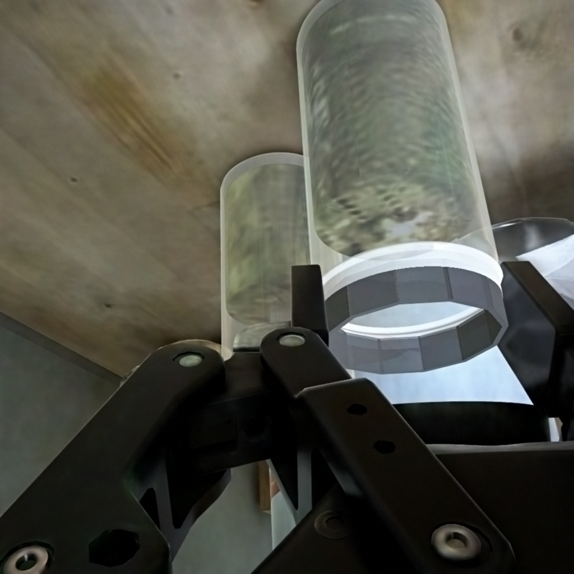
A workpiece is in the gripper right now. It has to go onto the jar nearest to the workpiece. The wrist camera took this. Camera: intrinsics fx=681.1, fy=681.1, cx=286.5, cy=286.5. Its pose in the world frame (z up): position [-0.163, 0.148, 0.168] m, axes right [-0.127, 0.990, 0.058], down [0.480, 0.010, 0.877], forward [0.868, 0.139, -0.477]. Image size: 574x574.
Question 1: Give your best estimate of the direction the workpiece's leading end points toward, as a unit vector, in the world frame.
[-0.20, 0.01, -0.98]

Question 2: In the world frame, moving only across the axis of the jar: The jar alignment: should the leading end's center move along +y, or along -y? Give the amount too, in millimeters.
1.5 mm +y

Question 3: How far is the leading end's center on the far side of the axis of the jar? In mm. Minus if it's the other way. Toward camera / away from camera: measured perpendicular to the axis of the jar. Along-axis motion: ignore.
-5.1

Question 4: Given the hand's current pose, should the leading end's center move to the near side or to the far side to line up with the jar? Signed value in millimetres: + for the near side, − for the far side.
-5.1

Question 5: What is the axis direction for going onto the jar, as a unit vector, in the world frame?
[0.00, 0.00, -1.00]

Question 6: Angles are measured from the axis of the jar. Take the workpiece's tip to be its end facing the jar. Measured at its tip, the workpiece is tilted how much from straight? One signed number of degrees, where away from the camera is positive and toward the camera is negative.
-10.6°

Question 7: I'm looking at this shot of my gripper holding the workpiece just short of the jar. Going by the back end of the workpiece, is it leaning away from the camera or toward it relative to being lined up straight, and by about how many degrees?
Away from the camera, 10.6°

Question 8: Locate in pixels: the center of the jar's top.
[412, 341]

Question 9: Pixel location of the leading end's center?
[426, 416]

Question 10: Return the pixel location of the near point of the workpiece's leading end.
[421, 402]

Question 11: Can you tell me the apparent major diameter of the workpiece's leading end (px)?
236

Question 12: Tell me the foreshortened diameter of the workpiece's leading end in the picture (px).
25

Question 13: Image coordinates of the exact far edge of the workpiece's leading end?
[429, 427]

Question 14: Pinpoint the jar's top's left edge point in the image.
[322, 354]

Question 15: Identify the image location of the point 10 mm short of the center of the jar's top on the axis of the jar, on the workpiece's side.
[419, 380]

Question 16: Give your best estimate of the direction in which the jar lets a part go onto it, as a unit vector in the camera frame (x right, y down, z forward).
[-0.06, -0.88, 0.48]

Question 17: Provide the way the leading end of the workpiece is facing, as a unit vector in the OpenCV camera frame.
[-0.02, -0.96, 0.30]

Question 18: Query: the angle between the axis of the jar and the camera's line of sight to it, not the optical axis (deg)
67.2

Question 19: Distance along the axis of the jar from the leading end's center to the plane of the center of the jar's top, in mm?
20.2 mm

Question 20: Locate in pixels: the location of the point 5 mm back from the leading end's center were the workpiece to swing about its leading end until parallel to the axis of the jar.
[429, 438]

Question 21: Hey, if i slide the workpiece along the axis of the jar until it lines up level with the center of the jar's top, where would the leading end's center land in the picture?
[412, 333]

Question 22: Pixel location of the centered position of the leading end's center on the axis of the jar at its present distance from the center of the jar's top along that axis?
[425, 423]
